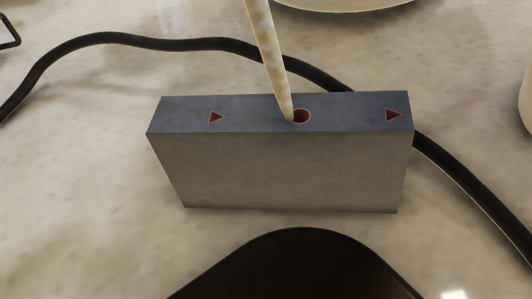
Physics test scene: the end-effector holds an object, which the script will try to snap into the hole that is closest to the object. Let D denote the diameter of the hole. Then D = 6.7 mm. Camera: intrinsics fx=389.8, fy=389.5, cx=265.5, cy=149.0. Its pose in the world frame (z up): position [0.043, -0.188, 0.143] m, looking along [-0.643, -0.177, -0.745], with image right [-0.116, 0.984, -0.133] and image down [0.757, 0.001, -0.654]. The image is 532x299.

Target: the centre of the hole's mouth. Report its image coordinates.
(299, 115)
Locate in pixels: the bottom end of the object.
(290, 119)
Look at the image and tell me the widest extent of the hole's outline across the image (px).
20 px
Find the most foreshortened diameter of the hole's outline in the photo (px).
14 px
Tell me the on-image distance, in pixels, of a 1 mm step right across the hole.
2.9
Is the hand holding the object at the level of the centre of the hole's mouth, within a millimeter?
Yes
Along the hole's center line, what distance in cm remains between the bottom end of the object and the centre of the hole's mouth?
0.09 cm
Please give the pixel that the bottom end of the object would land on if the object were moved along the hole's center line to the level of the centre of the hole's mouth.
(290, 121)
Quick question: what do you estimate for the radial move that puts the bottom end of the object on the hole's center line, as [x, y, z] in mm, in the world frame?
[-2.5, 3.0, 0.0]
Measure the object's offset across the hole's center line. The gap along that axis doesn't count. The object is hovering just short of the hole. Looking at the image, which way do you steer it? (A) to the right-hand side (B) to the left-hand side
A
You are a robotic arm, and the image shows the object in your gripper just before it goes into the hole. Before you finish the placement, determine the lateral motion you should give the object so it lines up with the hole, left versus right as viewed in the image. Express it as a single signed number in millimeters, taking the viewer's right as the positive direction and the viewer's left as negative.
+3.3 mm
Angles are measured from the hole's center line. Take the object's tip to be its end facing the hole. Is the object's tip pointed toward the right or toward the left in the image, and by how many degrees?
Toward the right, 6°
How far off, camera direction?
2.1 mm too close to the camera.
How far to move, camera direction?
2.1 mm away from the camera.
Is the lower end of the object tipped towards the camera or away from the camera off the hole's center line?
Away
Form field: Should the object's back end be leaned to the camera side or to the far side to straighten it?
The back end should be leaned 7° to the far side.
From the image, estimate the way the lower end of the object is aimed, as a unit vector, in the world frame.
[-0.13, 0.09, -0.99]
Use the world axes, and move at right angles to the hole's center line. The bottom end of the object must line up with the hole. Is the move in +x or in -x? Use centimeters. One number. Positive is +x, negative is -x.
-0.25
